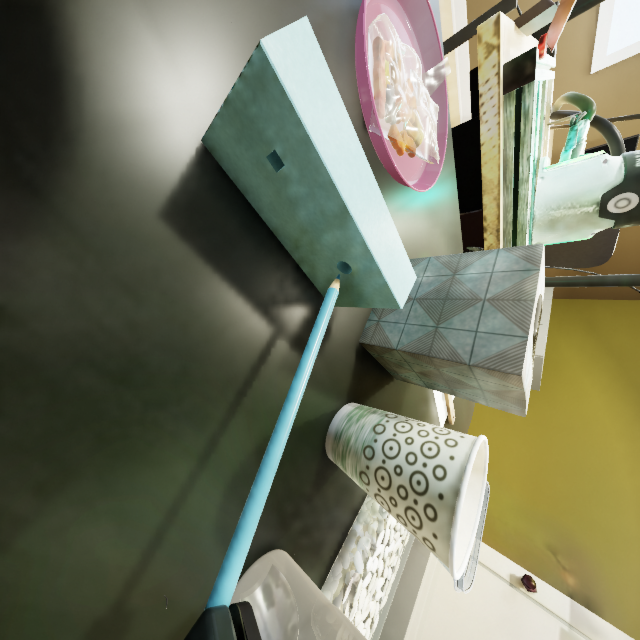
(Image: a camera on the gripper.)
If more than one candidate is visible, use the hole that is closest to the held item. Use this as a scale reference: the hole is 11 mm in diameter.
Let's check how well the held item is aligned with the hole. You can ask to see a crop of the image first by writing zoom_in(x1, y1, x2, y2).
zoom_in(270, 230, 370, 330)
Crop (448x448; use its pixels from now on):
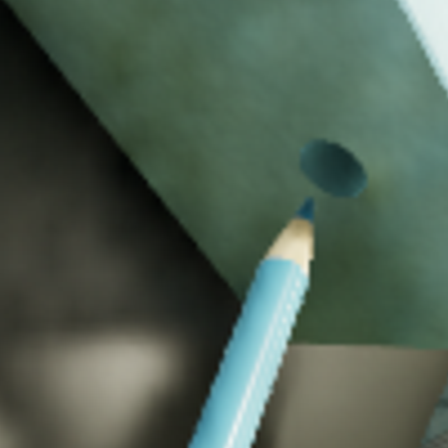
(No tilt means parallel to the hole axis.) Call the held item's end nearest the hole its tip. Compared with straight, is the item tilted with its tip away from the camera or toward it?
It's tilted with its tip away from the camera.
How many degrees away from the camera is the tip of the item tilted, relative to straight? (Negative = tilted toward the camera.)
8°
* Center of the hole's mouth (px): (332, 169)
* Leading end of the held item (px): (311, 199)
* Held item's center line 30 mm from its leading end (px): (249, 366)
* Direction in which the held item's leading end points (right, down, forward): [0.30, -0.81, 0.50]
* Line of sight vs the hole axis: 53°
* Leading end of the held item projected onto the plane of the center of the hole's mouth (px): (330, 169)
